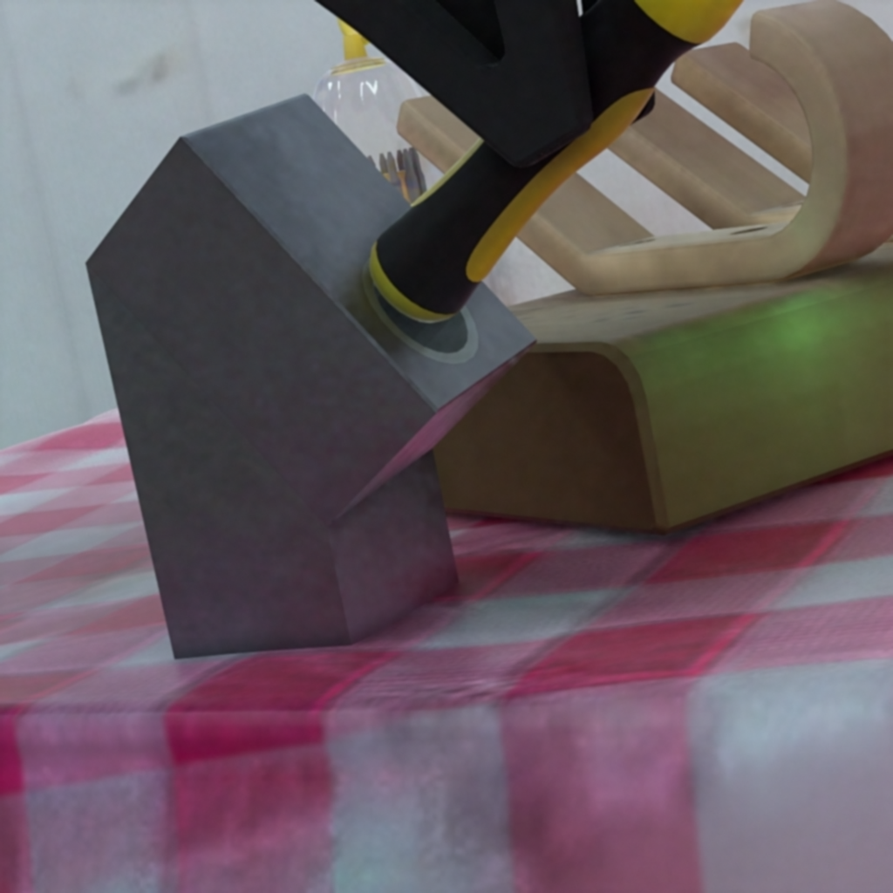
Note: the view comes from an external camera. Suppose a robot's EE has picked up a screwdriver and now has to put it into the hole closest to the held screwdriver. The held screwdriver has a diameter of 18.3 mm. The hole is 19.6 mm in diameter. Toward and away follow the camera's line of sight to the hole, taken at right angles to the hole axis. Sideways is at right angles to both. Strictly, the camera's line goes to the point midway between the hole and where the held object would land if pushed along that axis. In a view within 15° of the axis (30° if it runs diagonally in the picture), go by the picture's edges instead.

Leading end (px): (404, 290)
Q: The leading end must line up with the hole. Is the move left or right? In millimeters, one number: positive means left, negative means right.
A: -4.0
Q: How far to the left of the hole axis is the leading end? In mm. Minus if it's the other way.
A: 4.0
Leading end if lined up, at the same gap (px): (422, 306)
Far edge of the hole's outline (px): (440, 285)
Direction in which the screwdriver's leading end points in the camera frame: [-0.57, 0.57, 0.59]
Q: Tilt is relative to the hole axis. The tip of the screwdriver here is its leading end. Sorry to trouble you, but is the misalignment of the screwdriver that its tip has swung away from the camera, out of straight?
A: Yes
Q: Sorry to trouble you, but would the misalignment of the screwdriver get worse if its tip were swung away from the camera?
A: Yes
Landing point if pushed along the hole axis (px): (402, 292)
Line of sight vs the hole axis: 60°
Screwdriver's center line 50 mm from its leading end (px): (586, 87)
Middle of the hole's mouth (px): (421, 307)
